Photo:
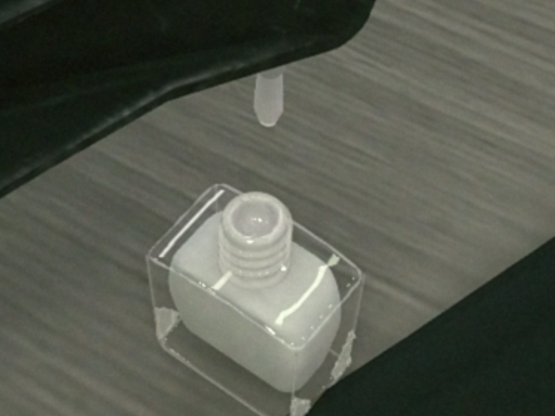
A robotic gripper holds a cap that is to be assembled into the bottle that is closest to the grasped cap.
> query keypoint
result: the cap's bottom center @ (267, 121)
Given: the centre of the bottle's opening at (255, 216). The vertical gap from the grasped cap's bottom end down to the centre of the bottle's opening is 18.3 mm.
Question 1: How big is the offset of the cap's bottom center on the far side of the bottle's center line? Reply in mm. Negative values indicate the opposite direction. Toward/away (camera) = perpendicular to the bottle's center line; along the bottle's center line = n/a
4.4

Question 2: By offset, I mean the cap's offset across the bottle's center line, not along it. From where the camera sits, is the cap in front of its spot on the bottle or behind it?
behind

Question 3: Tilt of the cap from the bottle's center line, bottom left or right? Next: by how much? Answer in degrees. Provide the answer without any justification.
0.6° left
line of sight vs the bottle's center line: 35.5°
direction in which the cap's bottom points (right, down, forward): [0.04, 0.55, 0.84]
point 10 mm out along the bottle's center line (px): (256, 178)
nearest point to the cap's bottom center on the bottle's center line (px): (256, 144)
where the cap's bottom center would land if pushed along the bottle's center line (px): (265, 194)
